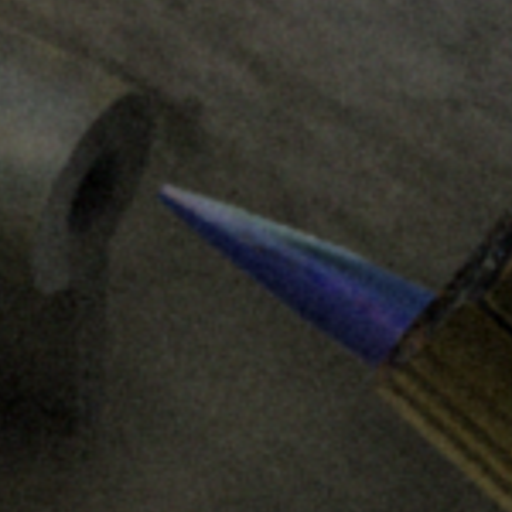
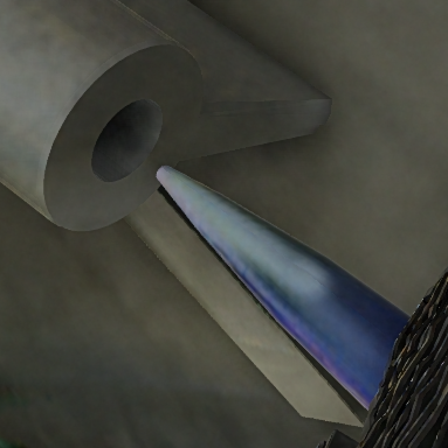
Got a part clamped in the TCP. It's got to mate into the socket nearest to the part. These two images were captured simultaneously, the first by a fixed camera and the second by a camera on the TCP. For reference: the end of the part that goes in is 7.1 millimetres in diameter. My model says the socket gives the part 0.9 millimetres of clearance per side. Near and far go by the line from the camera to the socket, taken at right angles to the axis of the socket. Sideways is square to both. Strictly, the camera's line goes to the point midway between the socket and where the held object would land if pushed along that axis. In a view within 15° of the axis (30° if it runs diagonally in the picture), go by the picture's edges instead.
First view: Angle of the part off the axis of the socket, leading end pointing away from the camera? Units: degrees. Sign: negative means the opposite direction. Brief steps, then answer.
If it were straight, the part would be seen about 71° from end-on
It's seen about 68° from end-on
Its tail end leans 71 - 68 = 3° nearer to the camera, so its leading end points further from the camera
So: +3
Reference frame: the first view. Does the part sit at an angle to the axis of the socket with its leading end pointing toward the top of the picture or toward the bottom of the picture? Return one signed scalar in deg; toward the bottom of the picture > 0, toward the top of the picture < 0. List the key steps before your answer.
Leading end at (161, 191)
20 mm back along its center line: (349, 300)
If it were straight, that would be at (356, 291)
The difference has a component of 10.9 px toward the bottom of the picture
At about 11.89 px/mm, that's 10.9 / 11.89 = 0.9 mm
Its tail end leans asin(0.9 / 20) = 3° that way, so its leading end points toward the top of the picture
So: -3
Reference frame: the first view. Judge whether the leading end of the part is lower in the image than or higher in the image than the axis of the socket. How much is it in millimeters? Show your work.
Leading end at (161, 191), socket at (95, 192)
Gap along the axis ≈ 6.3 mm
Pushed straight in, it lands at (102, 161)
Its miss has a component of 30.9 px toward the top of the picture
Scale that way ≈ 11.17 px/mm
Offset = 30.9 / 11.17 = 2.8 mm
So: 2.8 mm higher
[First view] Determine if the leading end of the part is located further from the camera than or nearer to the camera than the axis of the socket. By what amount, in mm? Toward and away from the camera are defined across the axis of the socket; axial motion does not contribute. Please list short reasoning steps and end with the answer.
The first view: leading end at (161, 191), socket at (95, 192)
The second view: leading end at (160, 170), socket at (127, 141)
Let g be the gap along the axis, d the offset away from the first view's camera, and s the offset downward in the first view
s ≈ -2.8 mm
In the first view it looks 5.2 mm out along the axis: 0.93 g + 0.36 d = 5.2
In the second view it looks 0.4 mm across the axis (down is positive): -0.88 d + 0.48 s = 0.4
Solving: g = 6.4 mm, d = -2.0 mm
So: 2.0 mm nearer
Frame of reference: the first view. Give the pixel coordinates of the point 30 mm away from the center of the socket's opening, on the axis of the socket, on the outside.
(384, 342)
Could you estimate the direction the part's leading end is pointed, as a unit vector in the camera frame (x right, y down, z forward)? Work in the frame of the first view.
[-0.82, -0.38, 0.42]
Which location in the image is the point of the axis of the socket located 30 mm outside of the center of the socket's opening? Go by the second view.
(380, 326)
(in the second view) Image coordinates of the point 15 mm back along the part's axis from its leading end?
(284, 274)
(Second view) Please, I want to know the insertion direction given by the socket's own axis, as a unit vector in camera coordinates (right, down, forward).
[-0.78, -0.57, 0.24]
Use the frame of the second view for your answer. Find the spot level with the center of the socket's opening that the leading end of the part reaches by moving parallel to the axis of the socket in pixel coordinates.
(109, 132)
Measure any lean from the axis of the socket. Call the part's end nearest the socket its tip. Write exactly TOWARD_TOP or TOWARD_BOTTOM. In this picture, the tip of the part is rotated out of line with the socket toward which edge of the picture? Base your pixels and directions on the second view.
TOWARD_TOP
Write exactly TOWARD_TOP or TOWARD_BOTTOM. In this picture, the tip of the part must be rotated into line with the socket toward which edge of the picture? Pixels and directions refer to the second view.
TOWARD_BOTTOM
